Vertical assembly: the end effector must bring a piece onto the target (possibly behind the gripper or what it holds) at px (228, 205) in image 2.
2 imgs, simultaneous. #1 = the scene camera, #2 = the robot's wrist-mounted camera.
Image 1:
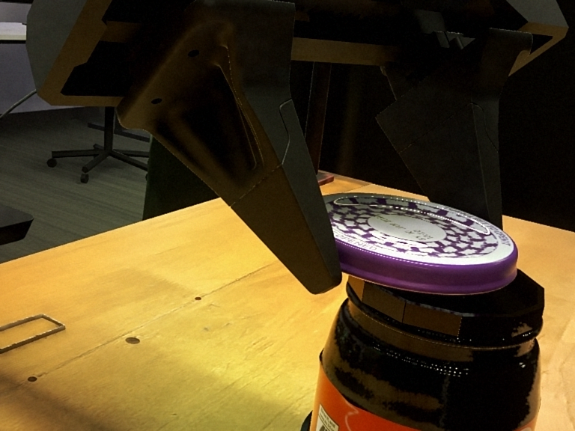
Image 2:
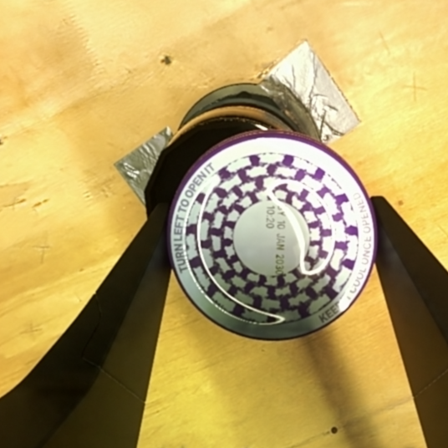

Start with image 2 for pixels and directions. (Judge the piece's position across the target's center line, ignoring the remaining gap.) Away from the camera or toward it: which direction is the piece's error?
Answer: Away from the camera.
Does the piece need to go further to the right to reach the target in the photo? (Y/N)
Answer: N
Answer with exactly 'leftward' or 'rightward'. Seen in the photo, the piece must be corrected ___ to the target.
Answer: leftward
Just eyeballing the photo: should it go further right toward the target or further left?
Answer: It should go further left.
